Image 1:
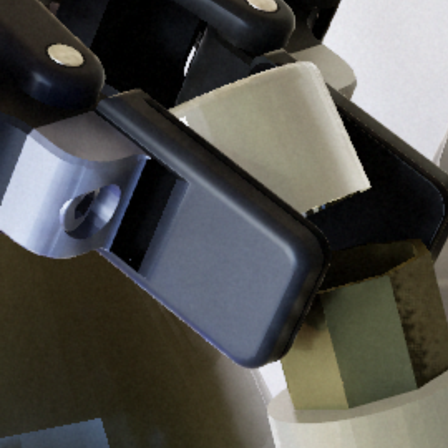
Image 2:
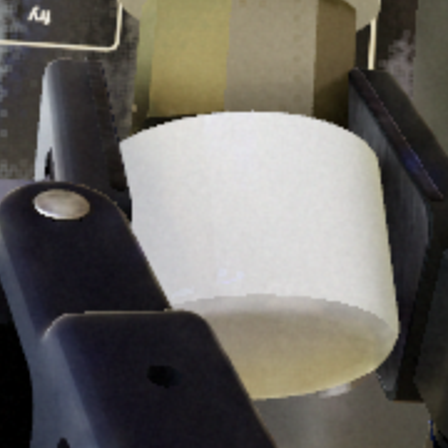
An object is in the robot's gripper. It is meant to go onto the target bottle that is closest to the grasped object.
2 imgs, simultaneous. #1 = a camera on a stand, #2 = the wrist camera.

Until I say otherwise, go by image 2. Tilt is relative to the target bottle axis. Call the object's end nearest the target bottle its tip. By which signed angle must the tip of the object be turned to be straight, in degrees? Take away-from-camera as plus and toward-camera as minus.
-13°

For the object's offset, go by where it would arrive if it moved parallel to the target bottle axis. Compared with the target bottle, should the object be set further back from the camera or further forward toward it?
Further back

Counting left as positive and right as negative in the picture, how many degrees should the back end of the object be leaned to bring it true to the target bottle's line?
8°

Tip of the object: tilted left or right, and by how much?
Left by 8°

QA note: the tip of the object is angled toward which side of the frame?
Left
